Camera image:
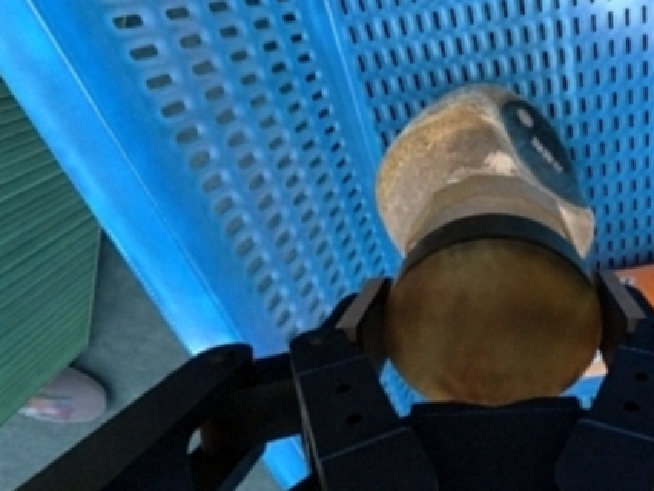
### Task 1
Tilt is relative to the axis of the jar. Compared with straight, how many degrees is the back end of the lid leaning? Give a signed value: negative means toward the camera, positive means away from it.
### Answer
-5°
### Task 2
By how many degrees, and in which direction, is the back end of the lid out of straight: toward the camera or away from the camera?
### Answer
5°, toward the camera
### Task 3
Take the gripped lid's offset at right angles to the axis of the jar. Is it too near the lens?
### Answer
No
